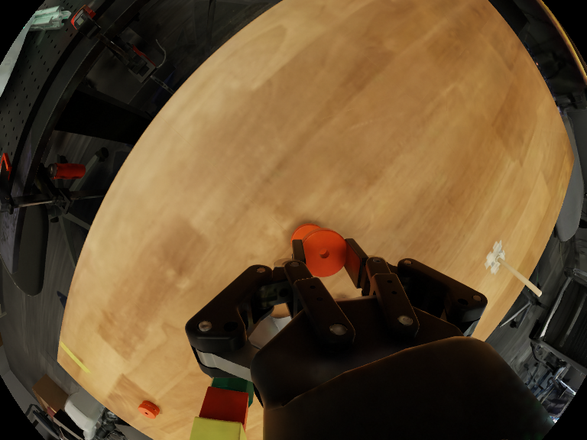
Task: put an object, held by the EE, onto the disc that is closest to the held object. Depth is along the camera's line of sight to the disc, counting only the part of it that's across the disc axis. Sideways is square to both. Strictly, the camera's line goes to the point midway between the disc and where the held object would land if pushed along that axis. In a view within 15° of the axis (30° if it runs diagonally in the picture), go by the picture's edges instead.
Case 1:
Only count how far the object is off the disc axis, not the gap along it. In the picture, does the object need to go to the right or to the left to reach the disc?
It needs to go to the left.
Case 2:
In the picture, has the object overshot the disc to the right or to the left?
It has overshot to the right.
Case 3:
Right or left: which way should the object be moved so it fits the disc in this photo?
left
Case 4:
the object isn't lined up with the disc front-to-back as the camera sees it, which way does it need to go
back, away from the camera
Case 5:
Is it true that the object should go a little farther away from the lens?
Yes
